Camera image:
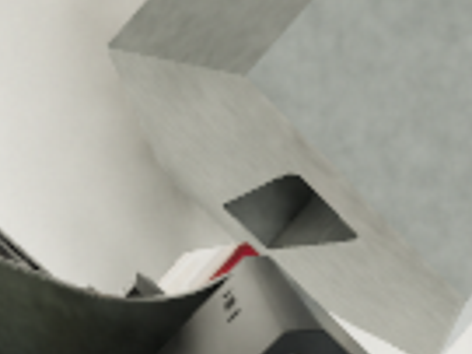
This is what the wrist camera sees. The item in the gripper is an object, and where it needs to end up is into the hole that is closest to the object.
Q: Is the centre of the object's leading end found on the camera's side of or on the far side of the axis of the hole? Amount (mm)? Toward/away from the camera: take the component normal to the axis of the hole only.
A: Unclear from this view: somewhere between 7.0 mm to the camera's side and 9.0 mm to the far side. A closer look or another angle would help.
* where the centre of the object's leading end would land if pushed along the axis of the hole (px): (279, 214)
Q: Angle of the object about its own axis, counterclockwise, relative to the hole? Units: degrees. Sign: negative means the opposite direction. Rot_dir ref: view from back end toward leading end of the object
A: -1
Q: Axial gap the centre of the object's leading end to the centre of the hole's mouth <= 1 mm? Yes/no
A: no
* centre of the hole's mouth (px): (278, 219)
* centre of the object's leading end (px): (233, 266)
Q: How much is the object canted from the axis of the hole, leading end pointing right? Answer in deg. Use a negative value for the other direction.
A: 0
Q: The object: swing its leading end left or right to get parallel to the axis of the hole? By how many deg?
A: 0°
